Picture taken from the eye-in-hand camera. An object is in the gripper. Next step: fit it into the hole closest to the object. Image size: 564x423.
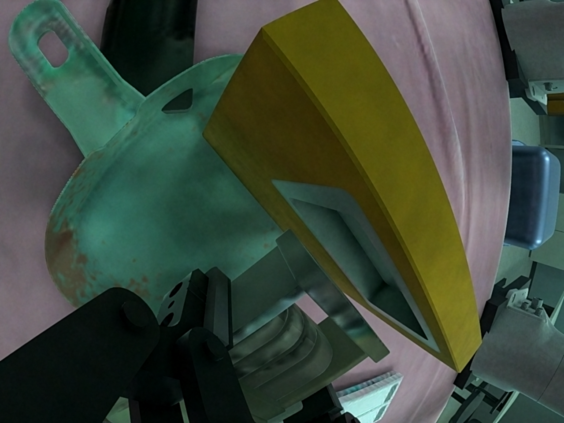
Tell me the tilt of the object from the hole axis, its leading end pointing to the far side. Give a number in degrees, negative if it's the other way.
-7
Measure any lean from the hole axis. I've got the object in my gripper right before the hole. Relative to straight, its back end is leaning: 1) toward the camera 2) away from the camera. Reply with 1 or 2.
2
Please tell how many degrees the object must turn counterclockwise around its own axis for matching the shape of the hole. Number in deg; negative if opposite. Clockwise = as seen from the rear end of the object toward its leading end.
-1
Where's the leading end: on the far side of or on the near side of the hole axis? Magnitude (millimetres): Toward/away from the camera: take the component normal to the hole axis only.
14.6 mm to the far side
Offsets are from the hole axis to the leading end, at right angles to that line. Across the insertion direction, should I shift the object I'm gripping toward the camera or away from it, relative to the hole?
I should shift it toward the camera.
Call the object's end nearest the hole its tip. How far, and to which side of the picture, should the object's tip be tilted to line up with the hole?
8° to the left
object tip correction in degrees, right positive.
-8
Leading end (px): [344, 294]
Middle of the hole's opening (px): [364, 275]
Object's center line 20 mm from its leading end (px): [299, 328]
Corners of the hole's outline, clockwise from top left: [286, 196], [354, 215], [429, 341], [368, 301]
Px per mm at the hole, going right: 3.2
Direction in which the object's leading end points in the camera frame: [0.78, -0.63, 0.00]
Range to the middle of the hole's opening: 8.2 cm
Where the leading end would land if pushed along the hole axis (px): [357, 280]
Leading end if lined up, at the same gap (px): [349, 292]
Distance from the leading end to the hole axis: 14.6 mm
